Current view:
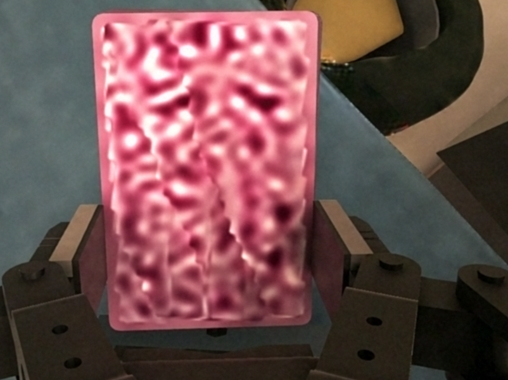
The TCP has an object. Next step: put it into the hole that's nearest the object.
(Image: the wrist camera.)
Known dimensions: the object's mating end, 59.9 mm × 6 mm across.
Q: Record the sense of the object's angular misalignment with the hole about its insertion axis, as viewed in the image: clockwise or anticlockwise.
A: anticlockwise

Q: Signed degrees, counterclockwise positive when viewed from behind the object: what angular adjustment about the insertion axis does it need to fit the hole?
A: -8

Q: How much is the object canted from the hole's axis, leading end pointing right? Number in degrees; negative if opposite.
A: 0

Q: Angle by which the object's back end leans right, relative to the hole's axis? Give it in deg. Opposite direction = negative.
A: 0

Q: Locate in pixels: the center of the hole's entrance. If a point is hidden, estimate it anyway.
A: (211, 357)

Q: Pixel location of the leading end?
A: (210, 323)

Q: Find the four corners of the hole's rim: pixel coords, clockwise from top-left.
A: (114, 345), (313, 355), (316, 371), (107, 359)

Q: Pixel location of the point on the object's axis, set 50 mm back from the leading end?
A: (209, 160)

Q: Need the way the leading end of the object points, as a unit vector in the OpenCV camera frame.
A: [0.00, 0.98, 0.19]

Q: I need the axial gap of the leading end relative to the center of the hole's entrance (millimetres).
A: 11 mm

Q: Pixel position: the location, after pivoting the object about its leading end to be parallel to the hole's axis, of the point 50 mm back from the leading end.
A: (209, 161)

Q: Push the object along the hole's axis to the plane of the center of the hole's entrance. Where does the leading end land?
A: (210, 356)
